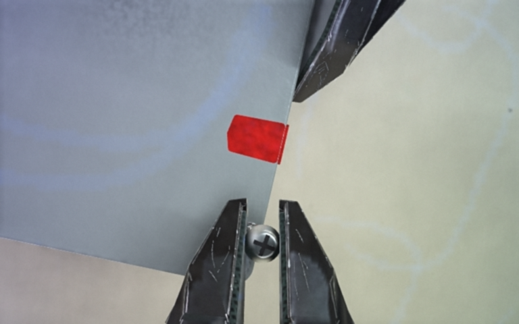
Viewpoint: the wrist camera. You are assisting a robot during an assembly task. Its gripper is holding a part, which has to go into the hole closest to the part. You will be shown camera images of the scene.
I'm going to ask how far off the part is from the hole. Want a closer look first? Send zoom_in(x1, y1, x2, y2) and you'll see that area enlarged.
zoom_in(150, 140, 330, 320)
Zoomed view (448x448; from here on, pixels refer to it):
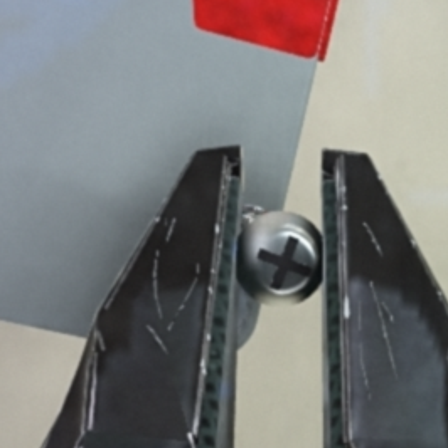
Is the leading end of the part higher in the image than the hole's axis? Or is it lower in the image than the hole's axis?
higher
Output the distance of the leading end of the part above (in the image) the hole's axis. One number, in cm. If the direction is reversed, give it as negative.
0.74
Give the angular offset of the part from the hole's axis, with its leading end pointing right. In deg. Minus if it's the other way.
0
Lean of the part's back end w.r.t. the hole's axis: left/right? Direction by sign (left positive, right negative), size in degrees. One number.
0
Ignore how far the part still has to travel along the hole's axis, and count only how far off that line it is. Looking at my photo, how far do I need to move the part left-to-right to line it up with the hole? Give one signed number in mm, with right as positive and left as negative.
-3.9 mm
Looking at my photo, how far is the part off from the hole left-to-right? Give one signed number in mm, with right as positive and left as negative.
+3.9 mm
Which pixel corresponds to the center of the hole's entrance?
(203, 305)
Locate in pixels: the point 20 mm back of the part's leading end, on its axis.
(277, 255)
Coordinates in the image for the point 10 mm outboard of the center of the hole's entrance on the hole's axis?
(212, 326)
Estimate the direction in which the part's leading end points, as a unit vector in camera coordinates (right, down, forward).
[-0.13, 0.01, 0.99]
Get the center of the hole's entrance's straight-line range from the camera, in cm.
13.3 cm
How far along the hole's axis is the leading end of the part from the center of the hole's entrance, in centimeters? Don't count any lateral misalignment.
Can't tell exactly when looking along the axis: about 0.00 to 1.10 cm. A look from the side would help.
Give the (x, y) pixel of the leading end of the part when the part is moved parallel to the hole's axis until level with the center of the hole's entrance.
(245, 224)
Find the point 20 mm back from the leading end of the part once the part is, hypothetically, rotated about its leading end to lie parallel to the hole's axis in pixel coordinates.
(275, 257)
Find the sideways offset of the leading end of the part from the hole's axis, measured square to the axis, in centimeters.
0.84 cm
